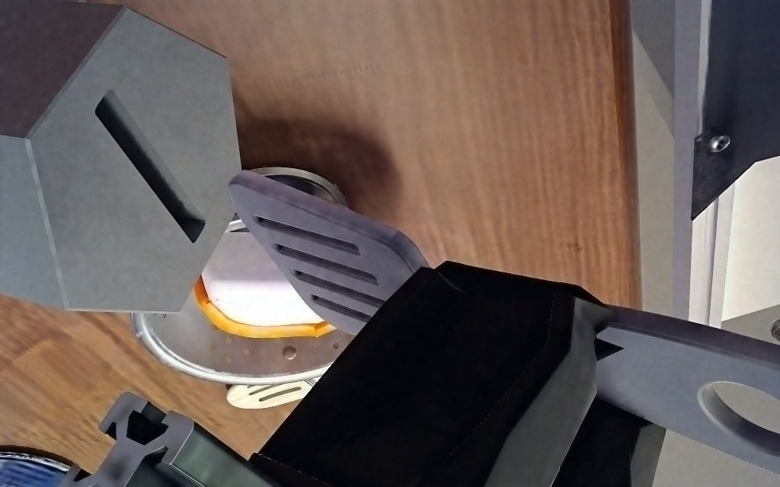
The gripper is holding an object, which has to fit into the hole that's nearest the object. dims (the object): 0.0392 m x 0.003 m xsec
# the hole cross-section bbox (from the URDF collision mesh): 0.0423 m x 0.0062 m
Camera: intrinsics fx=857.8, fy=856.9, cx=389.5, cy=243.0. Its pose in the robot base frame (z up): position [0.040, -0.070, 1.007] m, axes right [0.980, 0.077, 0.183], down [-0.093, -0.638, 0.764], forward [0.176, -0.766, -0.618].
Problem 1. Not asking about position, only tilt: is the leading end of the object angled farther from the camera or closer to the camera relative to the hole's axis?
farther
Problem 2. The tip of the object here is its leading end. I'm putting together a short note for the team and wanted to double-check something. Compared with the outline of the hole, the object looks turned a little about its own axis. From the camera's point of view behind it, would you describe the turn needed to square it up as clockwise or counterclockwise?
Counterclockwise
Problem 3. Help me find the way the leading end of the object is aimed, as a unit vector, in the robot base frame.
[-0.58, -0.43, -0.70]
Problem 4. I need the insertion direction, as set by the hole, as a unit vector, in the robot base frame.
[-0.80, -0.28, -0.54]
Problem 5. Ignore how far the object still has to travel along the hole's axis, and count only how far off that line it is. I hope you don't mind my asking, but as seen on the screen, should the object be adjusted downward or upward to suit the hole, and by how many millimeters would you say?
Upward, 10 mm
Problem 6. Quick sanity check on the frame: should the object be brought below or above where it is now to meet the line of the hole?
Above
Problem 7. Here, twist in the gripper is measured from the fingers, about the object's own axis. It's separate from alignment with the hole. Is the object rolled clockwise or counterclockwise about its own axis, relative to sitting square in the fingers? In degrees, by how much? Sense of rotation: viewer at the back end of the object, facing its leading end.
clockwise, 6 deg
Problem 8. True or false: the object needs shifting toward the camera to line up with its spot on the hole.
False
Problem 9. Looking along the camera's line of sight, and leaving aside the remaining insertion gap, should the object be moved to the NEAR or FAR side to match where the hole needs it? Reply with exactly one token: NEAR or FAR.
FAR
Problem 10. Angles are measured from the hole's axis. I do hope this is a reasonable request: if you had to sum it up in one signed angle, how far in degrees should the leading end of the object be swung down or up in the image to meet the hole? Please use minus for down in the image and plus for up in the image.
-4°
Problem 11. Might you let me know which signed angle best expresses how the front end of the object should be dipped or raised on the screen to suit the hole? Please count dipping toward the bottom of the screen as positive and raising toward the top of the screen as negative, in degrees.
+4°
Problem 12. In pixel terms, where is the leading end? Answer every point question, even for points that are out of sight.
(269, 247)
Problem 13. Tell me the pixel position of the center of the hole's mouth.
(155, 172)
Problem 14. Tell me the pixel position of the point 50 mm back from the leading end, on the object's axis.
(494, 321)
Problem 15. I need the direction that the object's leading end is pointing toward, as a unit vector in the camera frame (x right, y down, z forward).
[-0.72, -0.20, 0.66]
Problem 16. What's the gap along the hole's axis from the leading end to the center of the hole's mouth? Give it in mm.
34 mm
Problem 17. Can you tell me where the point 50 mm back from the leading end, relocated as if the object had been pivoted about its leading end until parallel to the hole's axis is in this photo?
(541, 298)
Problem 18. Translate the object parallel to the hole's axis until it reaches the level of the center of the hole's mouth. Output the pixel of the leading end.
(122, 220)
